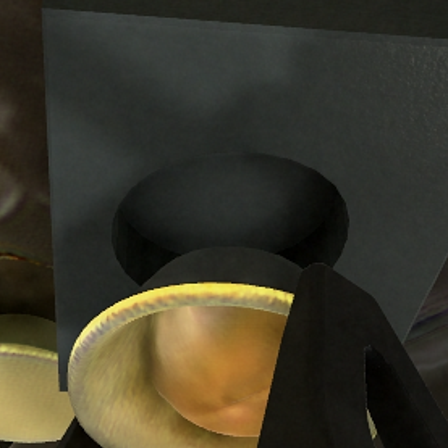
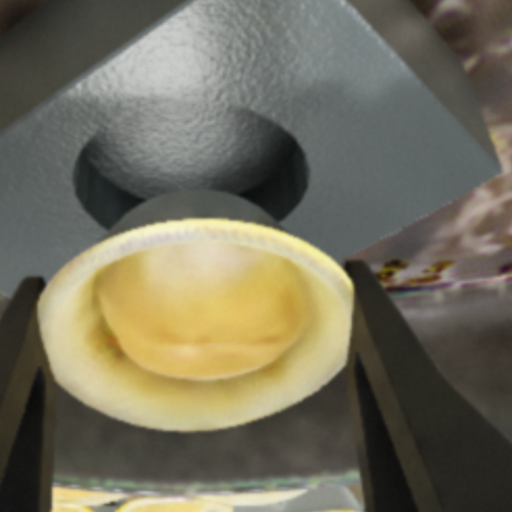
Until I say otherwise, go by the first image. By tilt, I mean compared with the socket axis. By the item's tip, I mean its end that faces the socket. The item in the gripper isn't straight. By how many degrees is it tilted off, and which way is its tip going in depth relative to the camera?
7°, tip away from the camera

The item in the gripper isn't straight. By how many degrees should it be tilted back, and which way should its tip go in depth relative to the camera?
7°, tip toward the camera

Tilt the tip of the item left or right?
Left

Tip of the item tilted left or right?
Right
